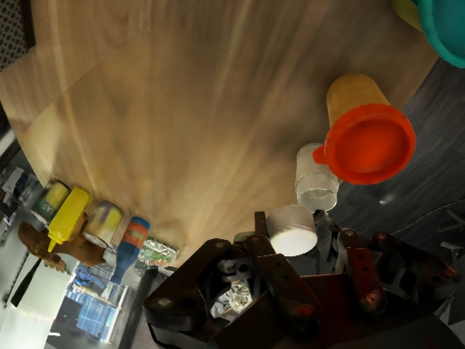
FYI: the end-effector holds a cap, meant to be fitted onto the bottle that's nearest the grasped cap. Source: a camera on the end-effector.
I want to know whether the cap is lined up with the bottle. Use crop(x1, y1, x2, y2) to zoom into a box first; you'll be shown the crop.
crop(230, 170, 380, 320)
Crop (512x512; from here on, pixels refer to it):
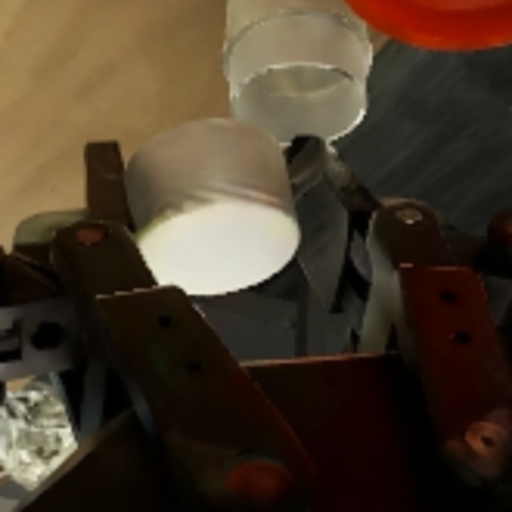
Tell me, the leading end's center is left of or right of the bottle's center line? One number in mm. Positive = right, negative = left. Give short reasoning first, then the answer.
Leading end at (204, 172), bottle at (298, 107)
Gap along the axis ≈ 15.5 mm
Pushed straight on, it lands at (209, 111)
Its miss has a component of 89.5 px left
Scale that way ≈ 4.68 px/mm
Offset = 89.5 / 4.68 = 19.1 mm
So: -19.1
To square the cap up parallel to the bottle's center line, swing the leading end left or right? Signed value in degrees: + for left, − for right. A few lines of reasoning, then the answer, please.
Leading end at (204, 172)
20 mm back along its center line: (217, 255)
If it were straight, that would be at (196, 261)
The difference has a component of 21.1 px right
At about 5.28 px/mm, that's 21.1 / 5.28 = 4.0 mm
Its back end leans asin(4.0 / 20) = 12° that way, so its leading end points left
So: -12
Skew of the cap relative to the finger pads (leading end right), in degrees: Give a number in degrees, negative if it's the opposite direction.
-1
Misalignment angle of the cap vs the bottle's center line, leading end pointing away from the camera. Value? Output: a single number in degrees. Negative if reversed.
+6
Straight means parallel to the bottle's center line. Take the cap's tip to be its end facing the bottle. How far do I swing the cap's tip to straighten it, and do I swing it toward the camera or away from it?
6°, toward the camera
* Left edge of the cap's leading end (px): (123, 182)
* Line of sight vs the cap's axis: 53°
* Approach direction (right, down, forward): [0.21, -0.73, 0.65]
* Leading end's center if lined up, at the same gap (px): (299, 170)
